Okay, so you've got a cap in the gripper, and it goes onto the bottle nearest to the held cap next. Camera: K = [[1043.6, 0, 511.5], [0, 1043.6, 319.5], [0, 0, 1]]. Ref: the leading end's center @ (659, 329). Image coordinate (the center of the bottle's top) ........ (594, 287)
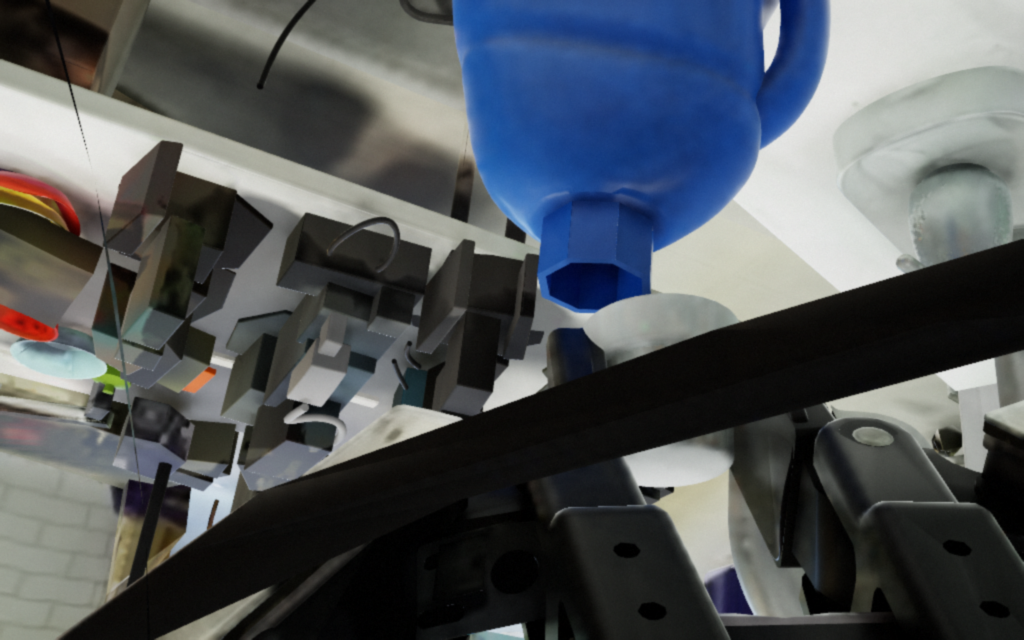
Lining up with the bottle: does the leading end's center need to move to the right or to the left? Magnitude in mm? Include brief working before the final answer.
Leading end at (659, 329), bottle at (594, 287)
Gap along the axis ≈ 8.7 mm
Pushed straight on, it lands at (661, 282)
Its miss has a component of 66.8 px to the right
Scale that way ≈ 6.05 px/mm
Offset = 66.8 / 6.05 = 11.0 mm
Answer: Left, 11.0 mm
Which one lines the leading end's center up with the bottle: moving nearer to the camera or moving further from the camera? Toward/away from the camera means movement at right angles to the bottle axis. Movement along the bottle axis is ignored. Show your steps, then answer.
Leading end at (659, 329), bottle at (594, 287)
Gap along the axis ≈ 8.7 mm
Pushed straight on, it lands at (661, 282)
Its miss has a component of 9.2 px nearer to the camera
Scale that way ≈ 2.98 px/mm
Offset = 9.2 / 2.98 = 3.1 mm
Answer: Further
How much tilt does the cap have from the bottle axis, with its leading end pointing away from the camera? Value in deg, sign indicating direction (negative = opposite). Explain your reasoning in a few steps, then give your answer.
If it were straight, the cap would be seen about 63° from end-on
It's seen about 63° from end-on
Its back end leans 63 - 63 = 0°
Answer: 0
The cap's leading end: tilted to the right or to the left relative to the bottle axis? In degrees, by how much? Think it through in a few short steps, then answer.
Leading end at (659, 329)
20 mm back along its center line: (670, 446)
If it were straight, that would be at (655, 446)
The difference has a component of 15.0 px to the right
At about 6.66 px/mm, that's 15.0 / 6.66 = 2.3 mm
Its back end leans asin(2.3 / 20) = 7° that way, so its leading end points to the left
Answer: Left, 7°
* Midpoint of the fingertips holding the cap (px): (655, 376)
